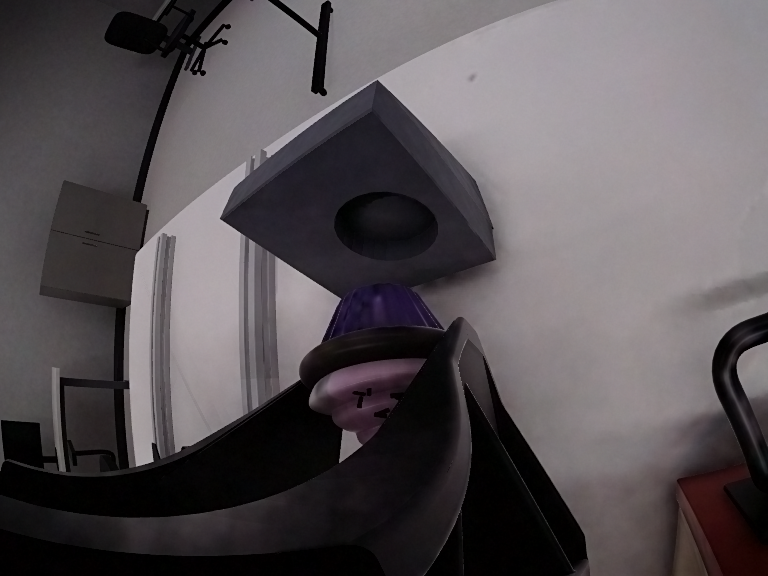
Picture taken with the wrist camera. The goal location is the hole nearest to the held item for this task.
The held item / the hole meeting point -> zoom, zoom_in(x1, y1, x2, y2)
zoom_in(120, 70, 510, 460)
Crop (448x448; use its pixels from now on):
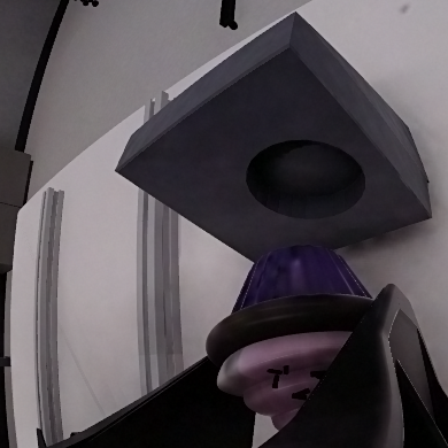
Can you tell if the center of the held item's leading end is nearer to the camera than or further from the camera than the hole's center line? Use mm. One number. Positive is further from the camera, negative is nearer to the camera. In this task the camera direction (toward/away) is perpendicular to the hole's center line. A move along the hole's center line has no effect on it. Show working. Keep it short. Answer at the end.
Leading end at [297, 268], hole at [305, 183]
Gap along the axis ≈ 31.3 mm
Pushed straight in, it lands at [303, 190]
Its miss has a component of 7.0 px further from the camera
Scale that way ≈ 1.86 px/mm
Offset = 7.0 / 1.86 = 3.8 mm
Final answer: 3.8
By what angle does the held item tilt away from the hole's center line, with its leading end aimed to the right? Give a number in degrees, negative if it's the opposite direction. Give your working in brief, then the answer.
Leading end at [297, 268]
30 mm back along its center line: [308, 361]
If it were straight, that would be at [289, 362]
The difference has a component of 19.1 px to the right
At about 3.61 px/mm, that's 19.1 / 3.61 = 5.3 mm
Its rear end leans asin(5.3 / 30) = 10° that way, so its leading end points to the left
Final answer: -10
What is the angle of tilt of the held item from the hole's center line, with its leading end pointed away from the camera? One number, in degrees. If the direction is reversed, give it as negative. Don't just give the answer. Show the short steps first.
If it were straight, the held item would be seen about 61° from end-on
It's seen about 60° from end-on
Its rear end leans 61 - 60 = 1° nearer to the camera, so its leading end points further from the camera
Final answer: 1
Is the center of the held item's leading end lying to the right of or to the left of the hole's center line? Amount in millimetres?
0.3 mm left
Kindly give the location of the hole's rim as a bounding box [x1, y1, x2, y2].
[245, 139, 365, 219]
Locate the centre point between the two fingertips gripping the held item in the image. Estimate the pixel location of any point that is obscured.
[311, 322]
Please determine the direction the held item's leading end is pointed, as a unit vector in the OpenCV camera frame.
[-0.11, -0.84, 0.53]
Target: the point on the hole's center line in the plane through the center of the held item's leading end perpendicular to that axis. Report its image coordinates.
[298, 262]
